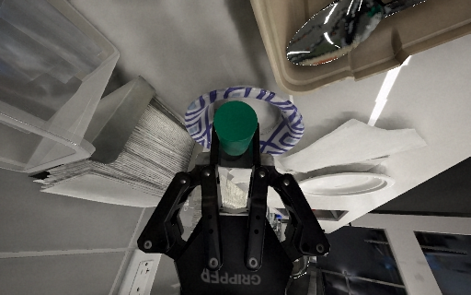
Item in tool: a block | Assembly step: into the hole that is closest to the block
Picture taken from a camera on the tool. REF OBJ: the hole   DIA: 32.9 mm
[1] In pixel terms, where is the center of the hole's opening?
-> [231, 148]
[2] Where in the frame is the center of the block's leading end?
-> [234, 142]
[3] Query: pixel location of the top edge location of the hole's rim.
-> [231, 135]
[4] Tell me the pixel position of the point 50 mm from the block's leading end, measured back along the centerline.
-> [236, 125]
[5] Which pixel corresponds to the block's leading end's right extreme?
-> [248, 142]
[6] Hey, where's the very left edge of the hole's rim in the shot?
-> [217, 148]
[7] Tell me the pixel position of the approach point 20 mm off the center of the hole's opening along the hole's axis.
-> [231, 144]
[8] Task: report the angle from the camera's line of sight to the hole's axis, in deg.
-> 12°
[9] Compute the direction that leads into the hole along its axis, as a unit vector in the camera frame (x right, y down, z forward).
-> [-0.04, 0.22, 0.97]
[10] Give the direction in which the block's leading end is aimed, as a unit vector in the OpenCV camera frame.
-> [-0.02, 0.21, 0.98]
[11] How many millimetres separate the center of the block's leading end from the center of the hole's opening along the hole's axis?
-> Hard to tell from nearly end-on: roughly 20 to 38 mm. A side view would help.
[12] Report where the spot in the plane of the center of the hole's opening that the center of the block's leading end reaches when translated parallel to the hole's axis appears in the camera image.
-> [234, 146]
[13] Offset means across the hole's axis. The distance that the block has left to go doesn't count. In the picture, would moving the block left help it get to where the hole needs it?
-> Yes
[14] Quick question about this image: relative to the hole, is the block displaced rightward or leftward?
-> It's displaced rightward.
